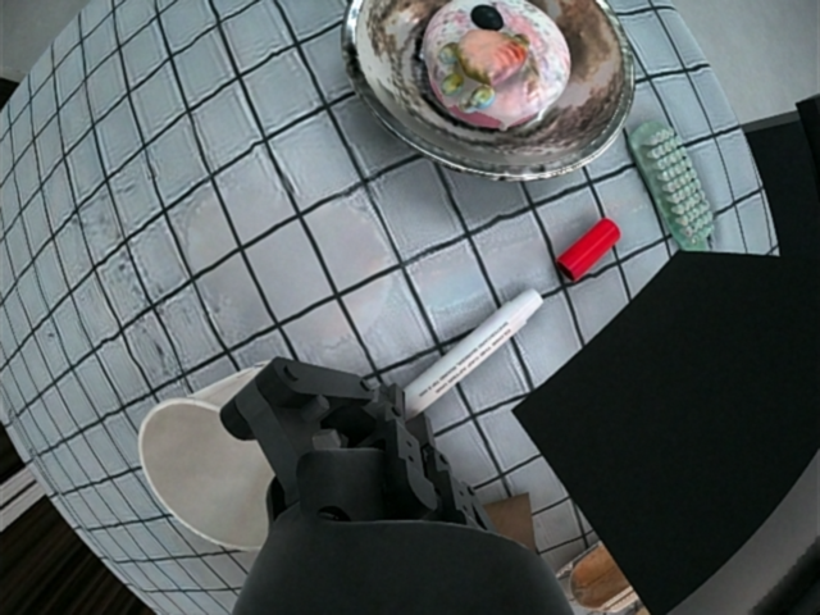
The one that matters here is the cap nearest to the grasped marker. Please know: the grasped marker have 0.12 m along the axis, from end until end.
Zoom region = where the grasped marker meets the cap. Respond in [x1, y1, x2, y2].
[460, 240, 620, 400]
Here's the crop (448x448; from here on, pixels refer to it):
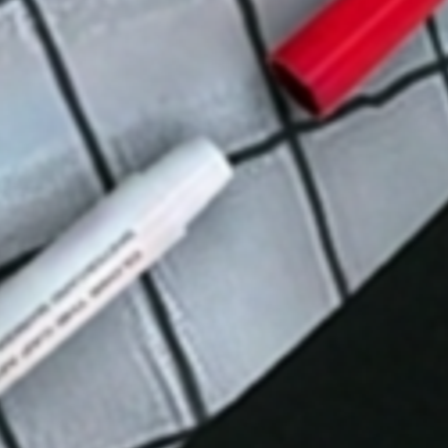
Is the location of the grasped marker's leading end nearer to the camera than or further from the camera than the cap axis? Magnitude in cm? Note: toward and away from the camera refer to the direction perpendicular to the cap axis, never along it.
Can't tell exactly from this view: somewhere between 0.30 cm nearer and 0.80 cm further. A closer look or another angle would help.
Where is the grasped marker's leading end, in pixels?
(214, 154)
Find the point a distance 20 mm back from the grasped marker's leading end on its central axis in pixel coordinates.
(136, 223)
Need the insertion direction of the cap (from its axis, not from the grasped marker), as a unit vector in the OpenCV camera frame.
[0.75, -0.65, -0.12]
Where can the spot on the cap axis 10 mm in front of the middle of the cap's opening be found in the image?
(256, 121)
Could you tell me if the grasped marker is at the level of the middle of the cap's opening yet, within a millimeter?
no
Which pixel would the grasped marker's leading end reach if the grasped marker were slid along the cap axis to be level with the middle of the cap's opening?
(289, 86)
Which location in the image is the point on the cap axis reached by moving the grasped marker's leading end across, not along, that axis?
(218, 156)
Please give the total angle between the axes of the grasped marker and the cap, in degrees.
5
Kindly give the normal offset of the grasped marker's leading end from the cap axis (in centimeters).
0.24
